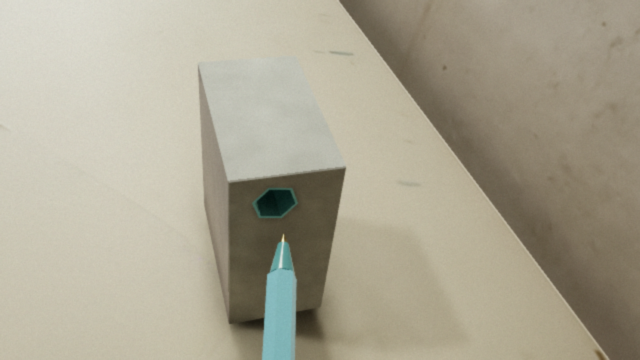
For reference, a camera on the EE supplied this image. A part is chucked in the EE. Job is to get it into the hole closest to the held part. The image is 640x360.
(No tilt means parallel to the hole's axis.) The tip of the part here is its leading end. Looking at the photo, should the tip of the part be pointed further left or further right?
It should be pointed further left.
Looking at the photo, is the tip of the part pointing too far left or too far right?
It's pointing too far right.
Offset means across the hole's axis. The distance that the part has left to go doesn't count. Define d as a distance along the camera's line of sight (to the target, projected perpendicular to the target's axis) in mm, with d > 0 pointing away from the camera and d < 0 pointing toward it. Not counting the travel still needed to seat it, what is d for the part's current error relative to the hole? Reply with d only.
-5.0
